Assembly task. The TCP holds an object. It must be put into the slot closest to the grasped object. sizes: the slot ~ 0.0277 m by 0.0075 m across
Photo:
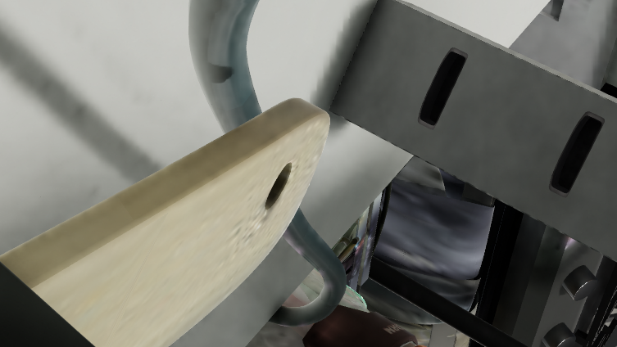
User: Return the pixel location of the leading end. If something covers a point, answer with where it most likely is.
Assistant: (298, 165)
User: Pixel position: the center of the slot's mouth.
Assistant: (574, 153)
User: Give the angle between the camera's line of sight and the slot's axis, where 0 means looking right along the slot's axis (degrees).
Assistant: 11 degrees
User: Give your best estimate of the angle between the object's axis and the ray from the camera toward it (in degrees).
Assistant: 26 degrees
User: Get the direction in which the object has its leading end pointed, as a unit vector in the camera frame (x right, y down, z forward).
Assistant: [0.35, -0.20, 0.91]
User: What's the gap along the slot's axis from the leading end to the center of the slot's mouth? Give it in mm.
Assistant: Can't tell exactly from nearly end-on: probably 202 to 241 mm. A look from the side would help.
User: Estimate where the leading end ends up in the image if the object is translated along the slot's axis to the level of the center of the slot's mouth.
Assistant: (577, 146)
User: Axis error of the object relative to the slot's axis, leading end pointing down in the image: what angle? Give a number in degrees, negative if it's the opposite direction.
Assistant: -12
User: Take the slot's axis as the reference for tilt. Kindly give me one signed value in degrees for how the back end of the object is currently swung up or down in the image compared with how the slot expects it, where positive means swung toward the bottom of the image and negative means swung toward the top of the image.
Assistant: +12°
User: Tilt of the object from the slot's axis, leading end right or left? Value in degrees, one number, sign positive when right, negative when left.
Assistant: -3
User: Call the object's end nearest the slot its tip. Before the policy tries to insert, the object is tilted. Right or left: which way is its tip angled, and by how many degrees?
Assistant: Left, 3 degrees
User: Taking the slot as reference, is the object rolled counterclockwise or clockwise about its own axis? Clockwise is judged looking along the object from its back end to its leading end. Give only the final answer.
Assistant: Clockwise
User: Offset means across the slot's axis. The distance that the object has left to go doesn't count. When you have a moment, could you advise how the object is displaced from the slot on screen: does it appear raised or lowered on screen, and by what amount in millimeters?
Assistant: Raised, 2.7 mm
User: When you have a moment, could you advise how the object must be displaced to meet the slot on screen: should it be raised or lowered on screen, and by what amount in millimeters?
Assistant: Lowered, 2.7 mm
